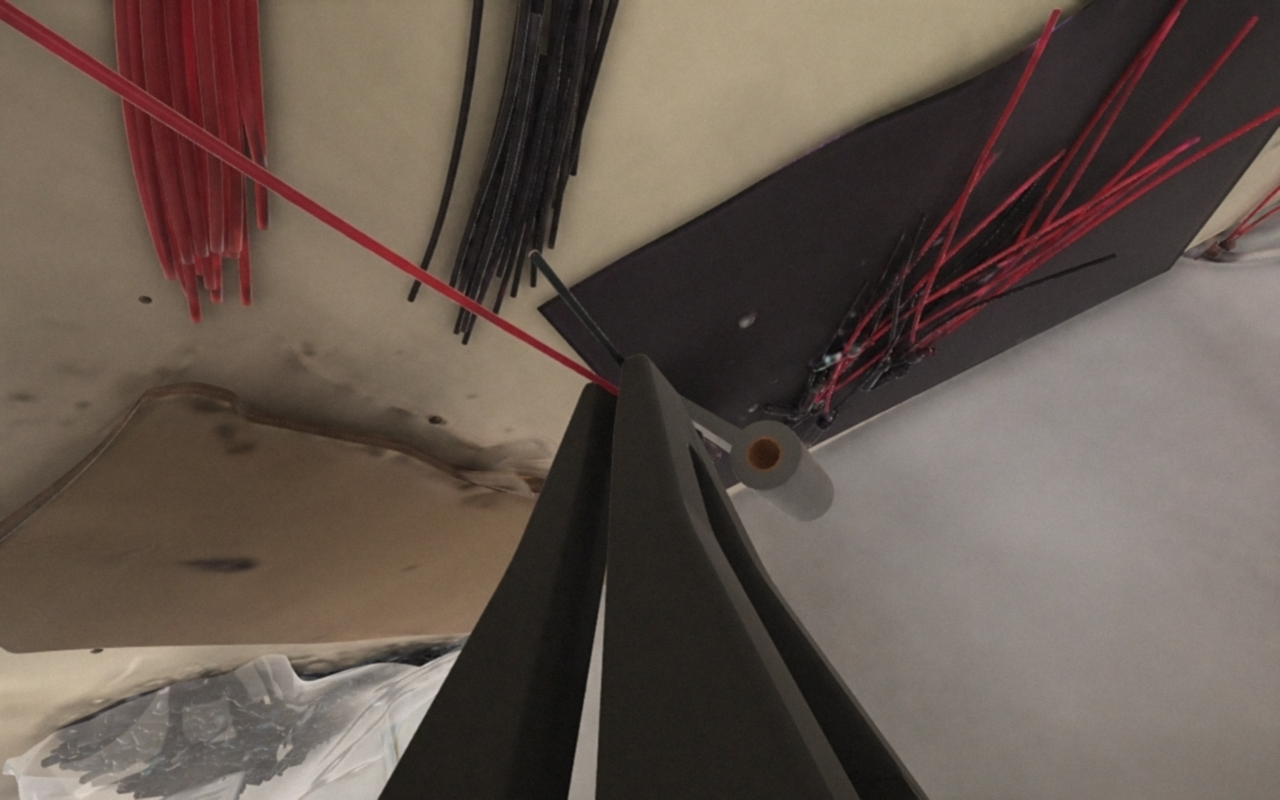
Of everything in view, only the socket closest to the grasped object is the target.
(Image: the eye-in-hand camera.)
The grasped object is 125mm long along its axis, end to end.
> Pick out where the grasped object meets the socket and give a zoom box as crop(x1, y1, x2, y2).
crop(640, 360, 810, 530)
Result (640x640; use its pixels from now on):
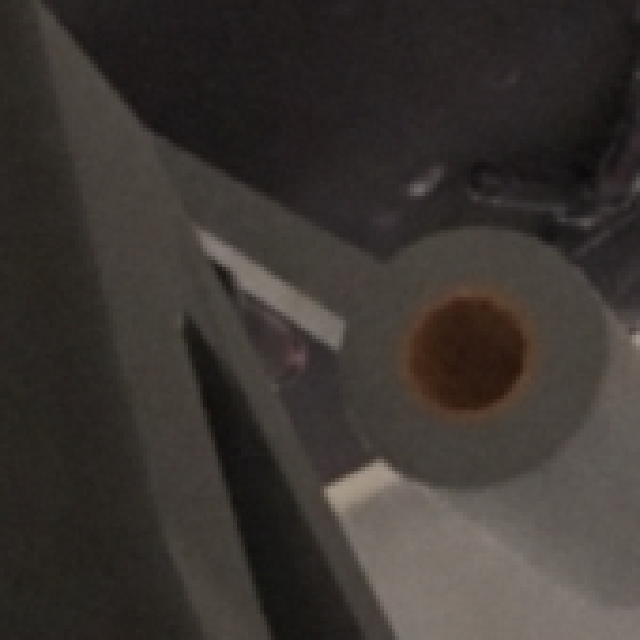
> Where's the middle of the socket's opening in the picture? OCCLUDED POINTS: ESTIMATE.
[467, 354]
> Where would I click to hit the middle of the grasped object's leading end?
[281, 362]
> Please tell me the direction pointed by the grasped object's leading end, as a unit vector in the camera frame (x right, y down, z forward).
[0.49, 0.34, 0.80]
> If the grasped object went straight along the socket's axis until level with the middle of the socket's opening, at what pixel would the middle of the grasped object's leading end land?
[345, 411]
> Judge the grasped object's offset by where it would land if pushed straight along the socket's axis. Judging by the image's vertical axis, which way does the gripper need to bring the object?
Up
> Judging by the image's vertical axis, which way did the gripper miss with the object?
Down
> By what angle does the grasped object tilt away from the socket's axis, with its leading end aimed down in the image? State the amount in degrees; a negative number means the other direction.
-1.1
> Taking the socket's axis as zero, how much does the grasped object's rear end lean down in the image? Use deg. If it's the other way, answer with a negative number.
1.1
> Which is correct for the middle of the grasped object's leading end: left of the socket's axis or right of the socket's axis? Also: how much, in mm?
Left, 8 mm
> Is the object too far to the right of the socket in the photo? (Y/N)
N
